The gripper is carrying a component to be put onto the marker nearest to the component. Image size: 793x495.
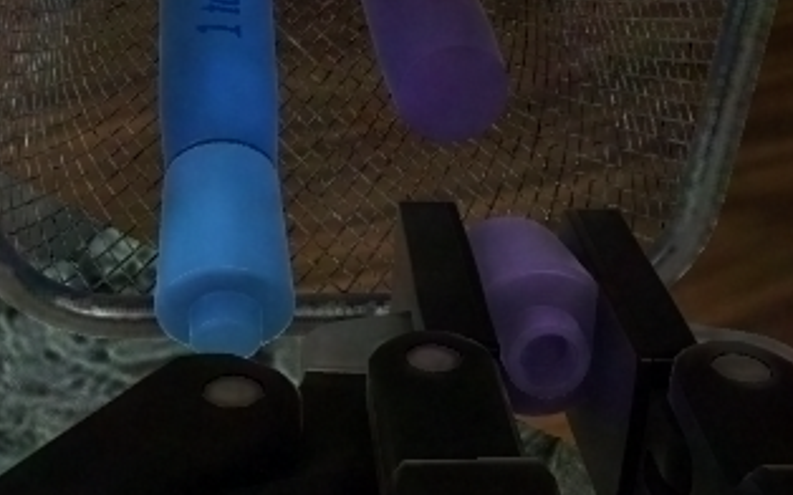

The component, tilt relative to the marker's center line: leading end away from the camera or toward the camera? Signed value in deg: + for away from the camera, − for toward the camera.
17
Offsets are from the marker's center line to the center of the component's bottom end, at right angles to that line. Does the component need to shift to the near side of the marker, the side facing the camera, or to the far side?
near
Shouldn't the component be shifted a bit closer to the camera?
Yes
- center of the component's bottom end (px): (504, 274)
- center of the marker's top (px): (453, 95)
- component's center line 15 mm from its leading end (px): (527, 322)
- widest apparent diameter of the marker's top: 116 px
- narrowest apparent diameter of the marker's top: 96 px
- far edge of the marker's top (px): (467, 141)
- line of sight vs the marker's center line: 32 degrees
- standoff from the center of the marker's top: 28.5 mm
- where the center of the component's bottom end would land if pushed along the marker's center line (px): (465, 149)
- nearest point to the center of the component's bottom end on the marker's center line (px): (491, 216)
